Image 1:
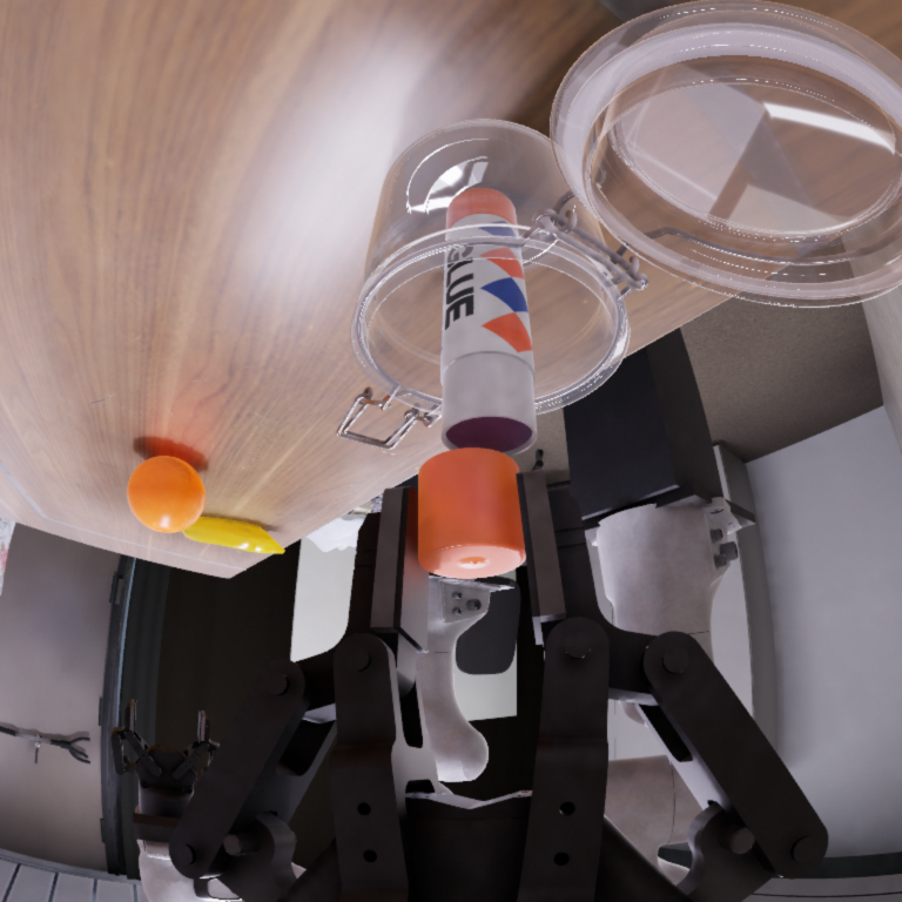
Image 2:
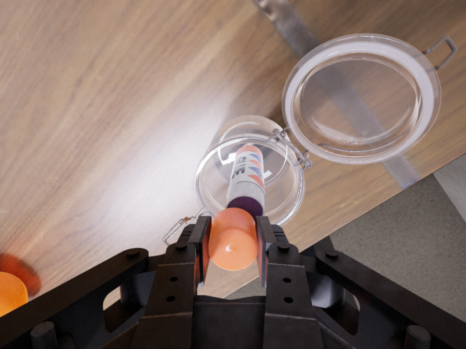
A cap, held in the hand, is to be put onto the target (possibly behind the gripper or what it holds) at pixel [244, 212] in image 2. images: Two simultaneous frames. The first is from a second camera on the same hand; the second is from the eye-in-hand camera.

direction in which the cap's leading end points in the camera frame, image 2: [0.01, -0.30, 0.96]
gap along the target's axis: 7.1 mm
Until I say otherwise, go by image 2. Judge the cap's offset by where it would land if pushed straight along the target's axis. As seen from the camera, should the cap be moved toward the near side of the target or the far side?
near
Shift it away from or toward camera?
Toward
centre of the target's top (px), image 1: (489, 439)
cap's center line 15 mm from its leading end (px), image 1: (471, 526)
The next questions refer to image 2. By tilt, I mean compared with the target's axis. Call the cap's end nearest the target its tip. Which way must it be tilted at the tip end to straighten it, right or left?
right
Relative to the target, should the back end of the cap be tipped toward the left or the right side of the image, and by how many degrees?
Toward the left side, 3.3 degrees
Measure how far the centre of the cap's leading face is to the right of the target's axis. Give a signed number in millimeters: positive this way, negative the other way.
-5.8
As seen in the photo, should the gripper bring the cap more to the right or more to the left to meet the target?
It should bring it more to the right.
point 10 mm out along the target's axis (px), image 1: (489, 474)
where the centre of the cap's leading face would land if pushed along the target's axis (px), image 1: (468, 451)
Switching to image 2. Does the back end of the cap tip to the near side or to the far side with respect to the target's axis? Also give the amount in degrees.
7.6° to the near side
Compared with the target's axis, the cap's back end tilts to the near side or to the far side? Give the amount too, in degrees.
7.6° to the near side
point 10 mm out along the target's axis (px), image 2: (243, 221)
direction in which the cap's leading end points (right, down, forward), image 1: [-0.03, -0.83, 0.55]
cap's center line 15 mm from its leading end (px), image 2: (233, 240)
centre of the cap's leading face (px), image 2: (233, 227)
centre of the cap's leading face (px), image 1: (468, 475)
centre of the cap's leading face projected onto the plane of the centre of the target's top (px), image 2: (234, 221)
